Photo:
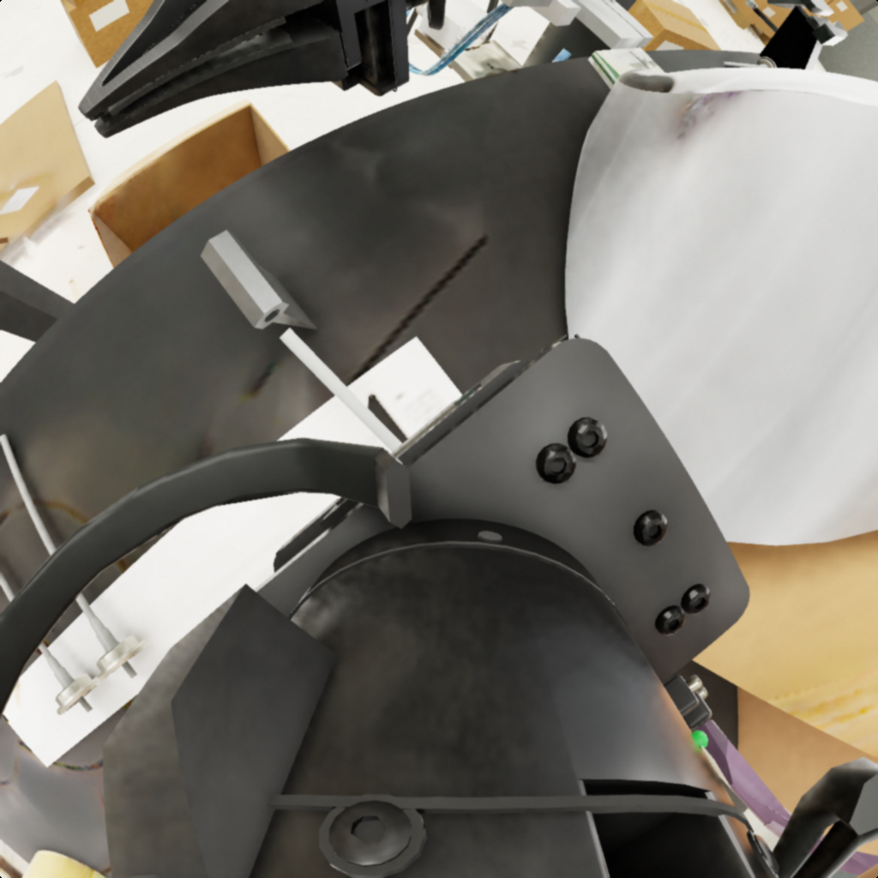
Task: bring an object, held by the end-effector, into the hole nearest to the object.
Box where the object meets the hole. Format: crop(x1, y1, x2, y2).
crop(260, 290, 400, 430)
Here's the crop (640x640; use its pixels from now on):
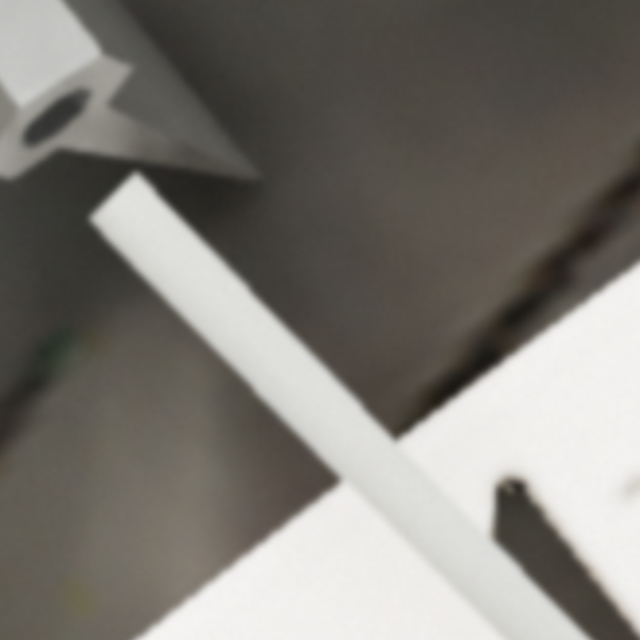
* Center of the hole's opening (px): (55, 118)
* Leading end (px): (112, 195)
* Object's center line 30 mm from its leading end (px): (406, 497)
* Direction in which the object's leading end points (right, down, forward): [-0.62, -0.66, -0.43]
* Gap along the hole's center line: 7 mm
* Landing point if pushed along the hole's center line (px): (52, 119)
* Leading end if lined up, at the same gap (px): (115, 194)
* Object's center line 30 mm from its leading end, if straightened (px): (383, 533)
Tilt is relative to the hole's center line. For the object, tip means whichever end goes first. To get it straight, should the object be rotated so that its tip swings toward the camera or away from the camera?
Away from the camera
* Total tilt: 17°
